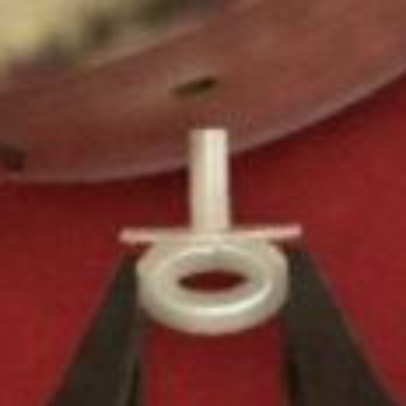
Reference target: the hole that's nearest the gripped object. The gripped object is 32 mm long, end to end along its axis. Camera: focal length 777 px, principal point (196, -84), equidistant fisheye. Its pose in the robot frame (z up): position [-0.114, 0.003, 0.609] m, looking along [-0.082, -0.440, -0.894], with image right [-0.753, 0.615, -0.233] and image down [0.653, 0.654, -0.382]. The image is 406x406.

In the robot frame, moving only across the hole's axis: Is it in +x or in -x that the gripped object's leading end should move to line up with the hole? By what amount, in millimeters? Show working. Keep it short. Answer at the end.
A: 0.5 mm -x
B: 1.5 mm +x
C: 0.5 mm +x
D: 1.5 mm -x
Move right ≈ 0.3 mm, along [-0.92, 0.36, -0.17]
Move away from the camera ≈ -7.7 mm, along [0.16, -0.07, -0.99]
x: 0.3 × -0.92 + -7.7 × 0.16 = -1.5 mm
So: D
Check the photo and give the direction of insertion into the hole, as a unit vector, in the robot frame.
[-0.37, -0.93, 0.00]
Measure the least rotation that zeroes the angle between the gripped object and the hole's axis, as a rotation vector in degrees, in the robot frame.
[2, -1, 17]
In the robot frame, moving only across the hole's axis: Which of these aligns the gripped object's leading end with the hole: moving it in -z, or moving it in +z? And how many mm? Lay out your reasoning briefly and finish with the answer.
Move right ≈ 0.3 mm, along [-0.92, 0.36, -0.17]
Move away from the camera ≈ -7.7 mm, along [0.16, -0.07, -0.99]
z: 0.3 × -0.17 + -7.7 × -0.99 = 7.6 mm
So: +z, 7.6 mm
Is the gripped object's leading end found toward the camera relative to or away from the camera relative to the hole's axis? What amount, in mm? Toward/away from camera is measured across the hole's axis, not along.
Away, 7.7 mm
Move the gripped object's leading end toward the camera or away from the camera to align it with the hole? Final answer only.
Toward
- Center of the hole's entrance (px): (195, 89)
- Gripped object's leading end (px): (207, 130)
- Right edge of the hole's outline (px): (216, 82)
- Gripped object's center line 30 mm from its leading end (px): (213, 323)
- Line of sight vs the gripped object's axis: 85°
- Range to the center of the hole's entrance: 11.4 cm
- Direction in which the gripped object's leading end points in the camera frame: [-0.03, -0.93, 0.36]
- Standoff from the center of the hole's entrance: 5.1 mm
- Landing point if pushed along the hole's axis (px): (197, 100)
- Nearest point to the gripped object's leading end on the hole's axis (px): (206, 121)
